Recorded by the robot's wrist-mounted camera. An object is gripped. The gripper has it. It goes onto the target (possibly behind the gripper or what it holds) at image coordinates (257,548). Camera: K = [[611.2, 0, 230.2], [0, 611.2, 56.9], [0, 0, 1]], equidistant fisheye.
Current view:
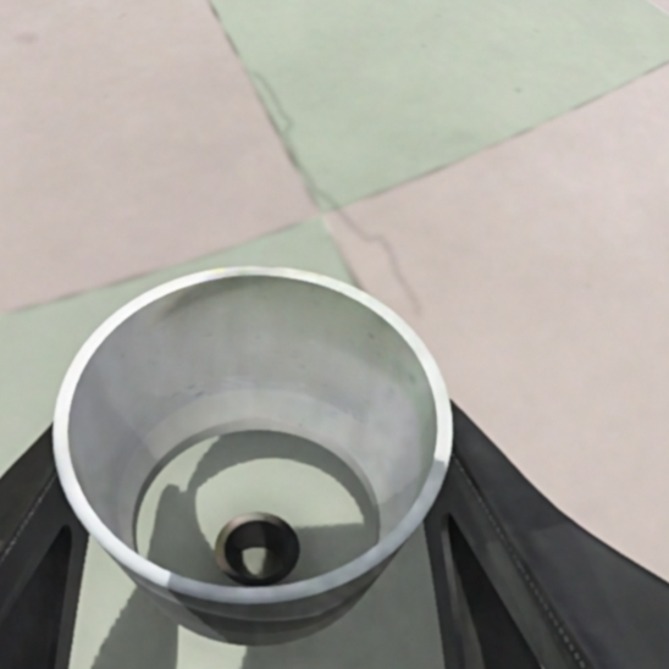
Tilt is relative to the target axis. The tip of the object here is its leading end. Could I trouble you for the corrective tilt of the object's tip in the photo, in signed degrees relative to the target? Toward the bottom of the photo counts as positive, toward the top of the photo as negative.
-4°
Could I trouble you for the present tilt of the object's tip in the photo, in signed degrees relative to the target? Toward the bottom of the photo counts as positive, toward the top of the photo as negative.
+4°
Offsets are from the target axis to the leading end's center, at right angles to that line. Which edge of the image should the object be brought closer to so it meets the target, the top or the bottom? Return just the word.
bottom
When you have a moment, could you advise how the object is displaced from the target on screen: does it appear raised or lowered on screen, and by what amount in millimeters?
Raised, 3.9 mm
